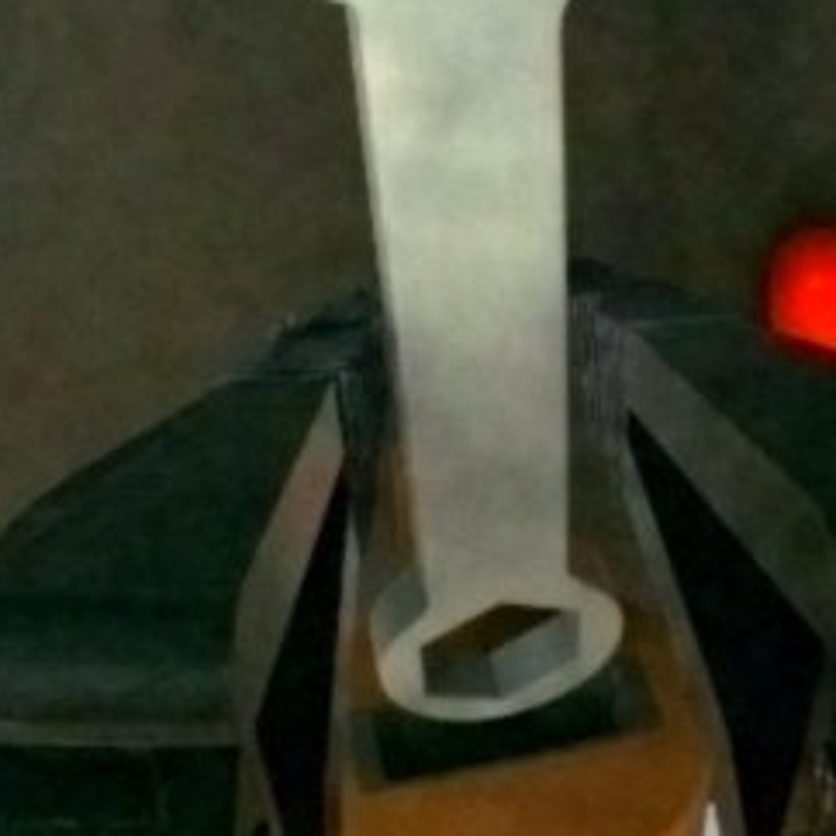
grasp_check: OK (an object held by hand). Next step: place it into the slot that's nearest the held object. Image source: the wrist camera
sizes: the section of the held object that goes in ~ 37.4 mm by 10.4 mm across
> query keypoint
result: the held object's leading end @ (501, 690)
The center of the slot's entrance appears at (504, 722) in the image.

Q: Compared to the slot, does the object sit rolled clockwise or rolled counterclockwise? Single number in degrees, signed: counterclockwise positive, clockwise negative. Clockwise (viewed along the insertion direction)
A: 1
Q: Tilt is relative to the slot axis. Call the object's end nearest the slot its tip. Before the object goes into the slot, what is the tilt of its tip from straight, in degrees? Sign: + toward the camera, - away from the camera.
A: -8°
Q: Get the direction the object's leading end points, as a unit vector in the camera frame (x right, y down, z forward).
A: [0.10, 0.84, 0.54]
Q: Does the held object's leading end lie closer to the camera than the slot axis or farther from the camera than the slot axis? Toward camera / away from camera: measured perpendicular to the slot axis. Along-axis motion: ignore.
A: farther
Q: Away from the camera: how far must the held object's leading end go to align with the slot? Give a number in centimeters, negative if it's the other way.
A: -0.4
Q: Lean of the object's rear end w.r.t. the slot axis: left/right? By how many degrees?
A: 0 degrees
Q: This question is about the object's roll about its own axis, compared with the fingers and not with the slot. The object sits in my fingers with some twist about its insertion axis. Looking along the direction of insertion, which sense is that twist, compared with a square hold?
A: Counterclockwise
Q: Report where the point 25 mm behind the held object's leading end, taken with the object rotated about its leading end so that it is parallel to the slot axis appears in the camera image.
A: (492, 590)
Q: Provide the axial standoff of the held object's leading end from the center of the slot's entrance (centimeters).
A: 0.3
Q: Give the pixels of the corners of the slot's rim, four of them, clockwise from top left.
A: (370, 713), (614, 661), (641, 727), (384, 783)
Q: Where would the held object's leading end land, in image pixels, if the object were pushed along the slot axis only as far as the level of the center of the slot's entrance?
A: (502, 702)
